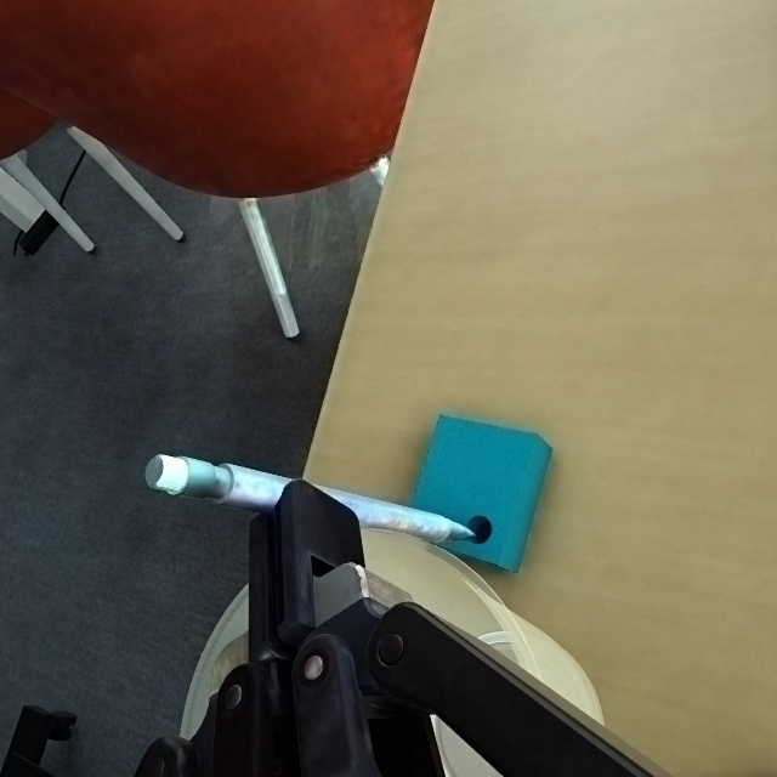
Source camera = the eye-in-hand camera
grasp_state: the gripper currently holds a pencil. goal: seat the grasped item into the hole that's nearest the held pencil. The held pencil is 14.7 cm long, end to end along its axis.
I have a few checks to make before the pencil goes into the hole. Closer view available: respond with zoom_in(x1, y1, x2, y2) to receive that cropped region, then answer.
zoom_in(410, 480, 540, 610)
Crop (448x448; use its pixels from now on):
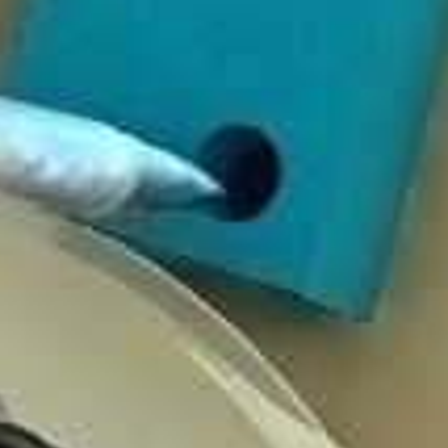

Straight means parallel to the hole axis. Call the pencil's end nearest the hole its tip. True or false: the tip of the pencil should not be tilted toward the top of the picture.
True

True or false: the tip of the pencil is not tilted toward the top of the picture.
False

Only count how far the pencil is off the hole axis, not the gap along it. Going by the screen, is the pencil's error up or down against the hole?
The error is down on the screen.

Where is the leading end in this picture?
(224, 196)

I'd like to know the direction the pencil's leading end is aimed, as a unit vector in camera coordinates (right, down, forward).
[0.52, 0.28, 0.81]

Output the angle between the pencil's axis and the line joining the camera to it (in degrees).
24°

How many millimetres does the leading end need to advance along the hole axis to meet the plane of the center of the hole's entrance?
1.4 mm
